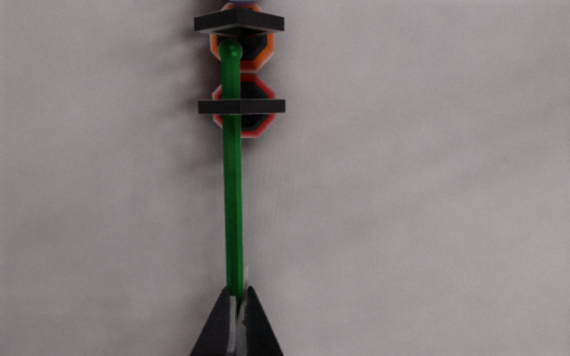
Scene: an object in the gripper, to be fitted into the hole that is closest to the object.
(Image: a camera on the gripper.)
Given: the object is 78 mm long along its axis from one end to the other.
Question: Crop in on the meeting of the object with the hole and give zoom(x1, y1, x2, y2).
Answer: zoom(140, 0, 320, 180)
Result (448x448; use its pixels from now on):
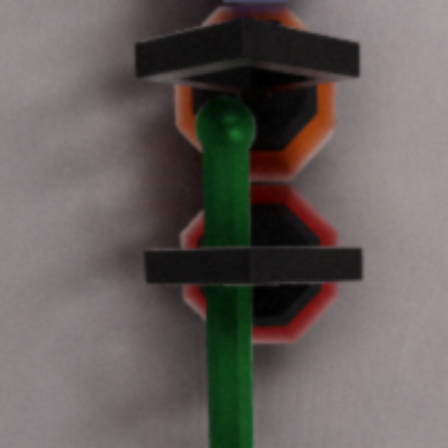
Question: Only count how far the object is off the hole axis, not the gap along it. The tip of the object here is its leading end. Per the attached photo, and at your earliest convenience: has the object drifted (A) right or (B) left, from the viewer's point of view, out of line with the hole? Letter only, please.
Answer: B
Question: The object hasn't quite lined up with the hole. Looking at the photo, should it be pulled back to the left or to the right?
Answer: It should be pulled back to the right.
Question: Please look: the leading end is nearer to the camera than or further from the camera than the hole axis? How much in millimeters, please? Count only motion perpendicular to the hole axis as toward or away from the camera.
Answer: Further, 3 mm
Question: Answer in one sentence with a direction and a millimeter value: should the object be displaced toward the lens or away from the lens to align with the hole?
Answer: It should be displaced 3 mm toward the lens.
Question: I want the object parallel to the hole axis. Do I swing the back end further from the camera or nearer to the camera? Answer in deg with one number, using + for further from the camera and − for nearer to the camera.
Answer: 0
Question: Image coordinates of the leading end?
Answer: (224, 96)
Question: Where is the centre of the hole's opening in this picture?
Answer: (248, 78)
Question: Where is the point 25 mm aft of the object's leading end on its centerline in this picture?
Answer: (230, 380)
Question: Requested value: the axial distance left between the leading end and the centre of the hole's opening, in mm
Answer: 1 mm
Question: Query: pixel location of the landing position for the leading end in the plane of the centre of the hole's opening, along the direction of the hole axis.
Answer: (224, 83)
